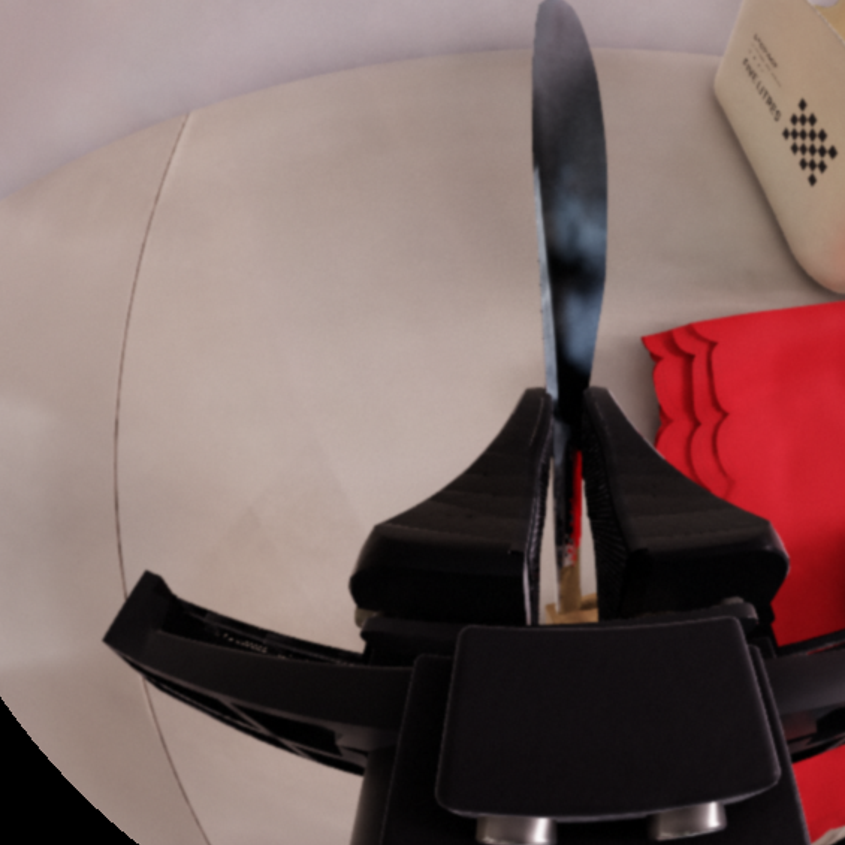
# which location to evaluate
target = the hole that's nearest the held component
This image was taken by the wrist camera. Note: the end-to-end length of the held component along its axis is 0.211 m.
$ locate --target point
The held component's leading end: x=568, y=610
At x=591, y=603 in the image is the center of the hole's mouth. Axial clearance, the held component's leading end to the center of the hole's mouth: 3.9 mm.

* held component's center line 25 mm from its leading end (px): x=568, y=582
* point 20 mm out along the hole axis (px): x=592, y=571
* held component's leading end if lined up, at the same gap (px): x=591, y=597
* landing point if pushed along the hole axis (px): x=568, y=616

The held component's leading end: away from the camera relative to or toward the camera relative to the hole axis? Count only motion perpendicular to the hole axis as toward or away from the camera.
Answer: toward

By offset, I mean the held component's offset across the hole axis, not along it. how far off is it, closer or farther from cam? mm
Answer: closer, 8.7 mm

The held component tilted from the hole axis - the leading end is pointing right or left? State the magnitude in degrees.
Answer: 1° left

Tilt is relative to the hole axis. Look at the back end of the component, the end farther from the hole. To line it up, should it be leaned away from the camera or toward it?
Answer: Away

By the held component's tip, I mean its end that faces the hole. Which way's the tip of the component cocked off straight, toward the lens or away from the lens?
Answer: Away

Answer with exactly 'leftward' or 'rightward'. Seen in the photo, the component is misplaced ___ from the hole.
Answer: leftward

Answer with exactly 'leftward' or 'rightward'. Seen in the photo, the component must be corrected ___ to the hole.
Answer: rightward
